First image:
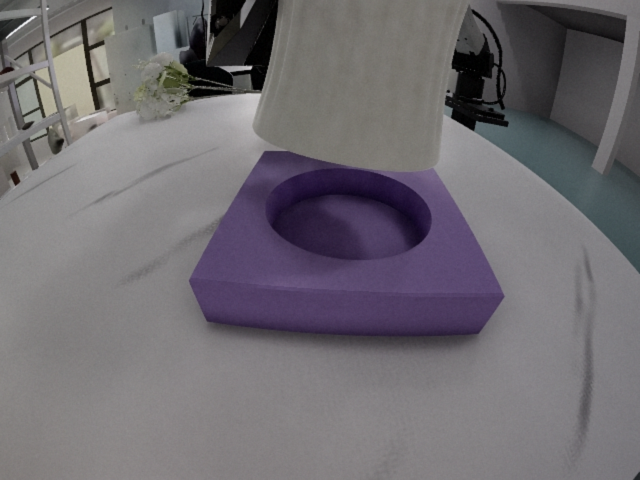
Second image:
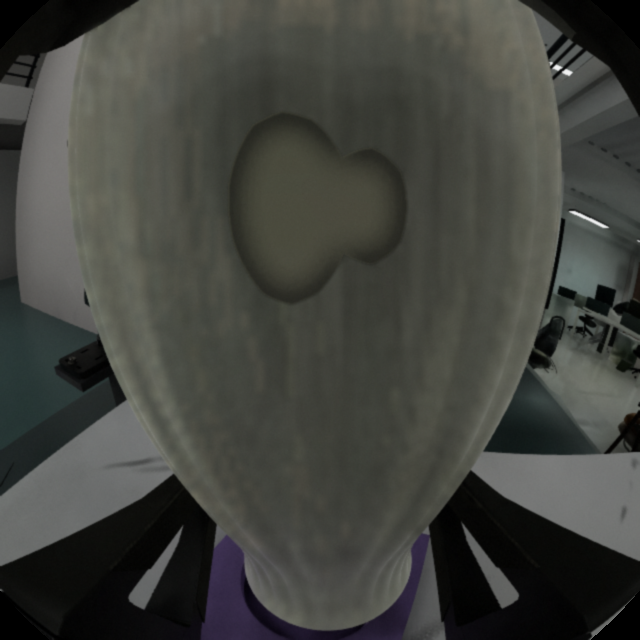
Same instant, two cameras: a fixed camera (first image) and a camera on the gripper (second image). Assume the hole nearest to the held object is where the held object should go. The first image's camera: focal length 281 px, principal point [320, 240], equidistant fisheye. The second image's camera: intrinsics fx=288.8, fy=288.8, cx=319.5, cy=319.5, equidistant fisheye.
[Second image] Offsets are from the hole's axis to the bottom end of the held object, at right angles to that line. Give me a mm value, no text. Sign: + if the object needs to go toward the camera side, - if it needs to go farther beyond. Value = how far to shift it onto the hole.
1.3
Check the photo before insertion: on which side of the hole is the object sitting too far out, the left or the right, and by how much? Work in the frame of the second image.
The right, 3.7 mm
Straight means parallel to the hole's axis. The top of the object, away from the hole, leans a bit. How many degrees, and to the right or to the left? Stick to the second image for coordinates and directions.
7.0° to the left
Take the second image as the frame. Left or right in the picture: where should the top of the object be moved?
Right
